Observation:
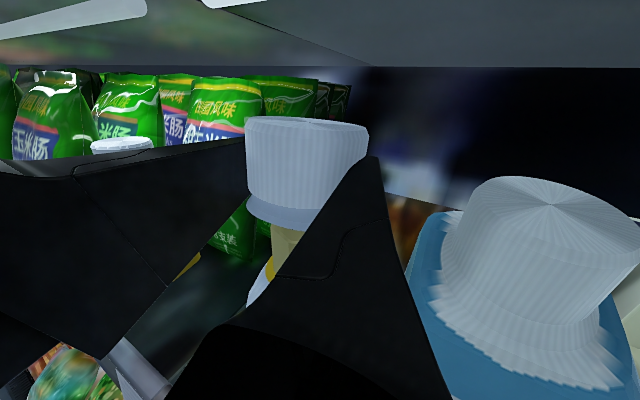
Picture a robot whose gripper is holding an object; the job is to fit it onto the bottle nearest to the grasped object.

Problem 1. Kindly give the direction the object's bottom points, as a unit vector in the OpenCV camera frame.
[-0.09, 0.91, 0.41]
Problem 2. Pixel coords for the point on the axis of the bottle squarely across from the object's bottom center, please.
[311, 195]
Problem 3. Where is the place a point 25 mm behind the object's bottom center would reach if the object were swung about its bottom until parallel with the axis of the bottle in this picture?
[304, 127]
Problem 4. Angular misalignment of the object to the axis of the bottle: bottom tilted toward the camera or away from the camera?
toward
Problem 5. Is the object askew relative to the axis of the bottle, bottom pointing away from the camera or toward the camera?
toward
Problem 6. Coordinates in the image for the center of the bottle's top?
[310, 220]
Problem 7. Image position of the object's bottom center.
[303, 201]
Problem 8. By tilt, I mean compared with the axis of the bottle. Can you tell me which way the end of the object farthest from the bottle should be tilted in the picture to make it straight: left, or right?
Left
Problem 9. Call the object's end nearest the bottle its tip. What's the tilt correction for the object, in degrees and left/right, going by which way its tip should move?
3° right
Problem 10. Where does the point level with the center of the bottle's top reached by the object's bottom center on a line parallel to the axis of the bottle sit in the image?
[303, 227]
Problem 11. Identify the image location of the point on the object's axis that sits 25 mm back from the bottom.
[308, 127]
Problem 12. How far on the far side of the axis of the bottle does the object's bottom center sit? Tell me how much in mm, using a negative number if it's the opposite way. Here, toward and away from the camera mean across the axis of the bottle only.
-5
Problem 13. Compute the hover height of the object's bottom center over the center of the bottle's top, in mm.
11 mm
